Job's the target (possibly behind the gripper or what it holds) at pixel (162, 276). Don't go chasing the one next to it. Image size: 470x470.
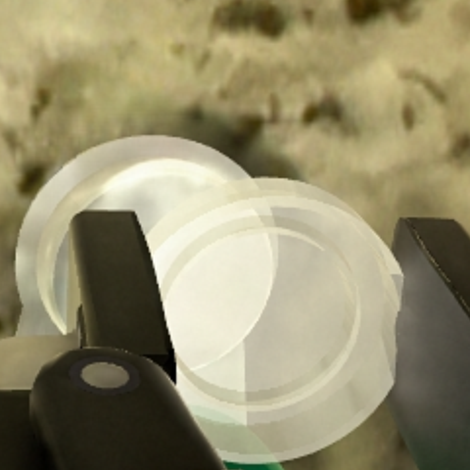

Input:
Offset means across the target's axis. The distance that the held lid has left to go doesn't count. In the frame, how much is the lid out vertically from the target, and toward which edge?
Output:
2.1 mm, toward the bottom edge
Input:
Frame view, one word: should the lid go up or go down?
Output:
up
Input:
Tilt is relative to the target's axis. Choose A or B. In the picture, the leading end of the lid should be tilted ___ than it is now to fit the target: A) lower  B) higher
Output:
A
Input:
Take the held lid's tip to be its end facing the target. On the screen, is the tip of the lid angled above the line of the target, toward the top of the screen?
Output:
Yes
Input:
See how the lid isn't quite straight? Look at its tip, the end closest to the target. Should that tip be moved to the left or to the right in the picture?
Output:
Left
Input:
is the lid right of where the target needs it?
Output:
yes
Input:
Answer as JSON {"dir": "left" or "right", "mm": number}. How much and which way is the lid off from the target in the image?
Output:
{"dir": "right", "mm": 9.3}
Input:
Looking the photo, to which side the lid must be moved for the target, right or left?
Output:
Left
